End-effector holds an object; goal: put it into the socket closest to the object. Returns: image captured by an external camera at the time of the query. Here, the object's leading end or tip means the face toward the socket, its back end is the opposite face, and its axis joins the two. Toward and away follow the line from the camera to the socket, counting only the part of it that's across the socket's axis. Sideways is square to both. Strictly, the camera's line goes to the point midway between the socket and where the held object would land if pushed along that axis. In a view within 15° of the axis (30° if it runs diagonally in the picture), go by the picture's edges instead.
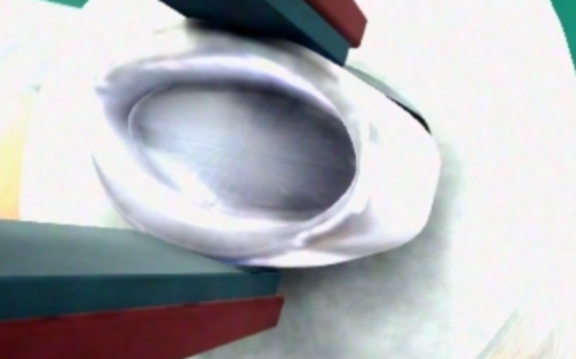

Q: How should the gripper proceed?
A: Swing the object's back end 6.9 deg toward the top of the picture and 4.8 deg nearer to the camera, pivoting on its leading end. Move the object 1.8 mm toward the top of the picture and 6.4 mm further from the camera. Then guide it straight in.
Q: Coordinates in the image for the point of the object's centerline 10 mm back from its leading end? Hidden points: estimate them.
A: [237, 146]
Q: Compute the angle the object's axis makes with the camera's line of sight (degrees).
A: 37.0
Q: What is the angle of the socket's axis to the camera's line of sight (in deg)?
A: 33.1
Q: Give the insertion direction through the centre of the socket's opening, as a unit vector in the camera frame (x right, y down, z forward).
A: [0.24, 0.21, 0.95]
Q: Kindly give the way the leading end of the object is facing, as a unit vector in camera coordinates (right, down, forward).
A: [0.37, 0.14, 0.92]
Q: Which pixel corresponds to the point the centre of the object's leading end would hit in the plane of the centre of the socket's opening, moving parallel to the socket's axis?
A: [299, 170]
